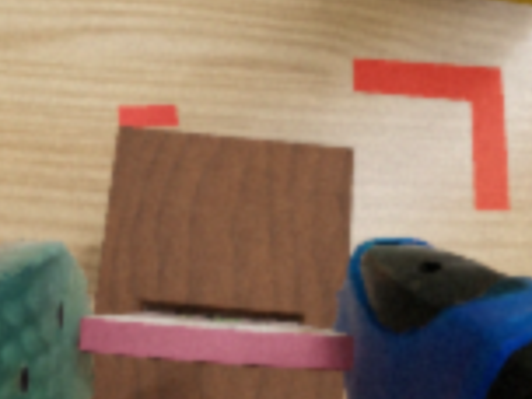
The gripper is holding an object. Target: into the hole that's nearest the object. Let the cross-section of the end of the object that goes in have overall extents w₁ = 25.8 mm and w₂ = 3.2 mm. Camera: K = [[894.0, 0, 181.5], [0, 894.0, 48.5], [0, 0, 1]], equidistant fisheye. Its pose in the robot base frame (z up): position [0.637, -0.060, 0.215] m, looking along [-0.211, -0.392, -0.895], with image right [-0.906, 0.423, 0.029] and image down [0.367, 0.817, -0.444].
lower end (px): (220, 326)
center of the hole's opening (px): (221, 326)
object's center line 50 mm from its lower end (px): (218, 336)
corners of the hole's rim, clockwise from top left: (142, 301), (302, 315), (299, 350), (138, 336)
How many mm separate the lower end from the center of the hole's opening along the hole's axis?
Hard to tell from nearly end-on: roughly 0 to 6 mm. A side view would help.
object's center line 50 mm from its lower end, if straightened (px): (248, 266)
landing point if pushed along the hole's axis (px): (219, 328)
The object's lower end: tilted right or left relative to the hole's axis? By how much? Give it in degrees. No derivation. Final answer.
right, 4°
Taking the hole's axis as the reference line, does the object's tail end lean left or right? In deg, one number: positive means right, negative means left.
-4
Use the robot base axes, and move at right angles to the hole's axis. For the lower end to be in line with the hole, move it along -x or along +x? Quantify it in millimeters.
-x, 0.4 mm
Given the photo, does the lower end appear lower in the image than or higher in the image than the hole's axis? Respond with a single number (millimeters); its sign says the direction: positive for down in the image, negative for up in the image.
0.3
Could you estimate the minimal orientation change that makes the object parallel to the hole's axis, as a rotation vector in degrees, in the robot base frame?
[7, -8, 0]
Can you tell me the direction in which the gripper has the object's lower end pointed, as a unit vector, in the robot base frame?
[-0.14, -0.13, -0.98]
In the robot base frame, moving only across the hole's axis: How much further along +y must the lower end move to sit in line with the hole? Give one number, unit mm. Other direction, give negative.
-0.1
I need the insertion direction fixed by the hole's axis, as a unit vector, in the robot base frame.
[0.00, 0.00, -1.00]
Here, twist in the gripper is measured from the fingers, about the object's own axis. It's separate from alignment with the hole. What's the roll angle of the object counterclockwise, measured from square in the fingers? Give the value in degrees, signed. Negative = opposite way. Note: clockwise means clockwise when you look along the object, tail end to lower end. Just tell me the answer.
-6
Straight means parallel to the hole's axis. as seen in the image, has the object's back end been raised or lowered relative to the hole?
it's been lowered.
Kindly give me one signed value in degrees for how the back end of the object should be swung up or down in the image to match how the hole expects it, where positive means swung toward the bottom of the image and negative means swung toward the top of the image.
-10°
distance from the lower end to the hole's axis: 0.4 mm
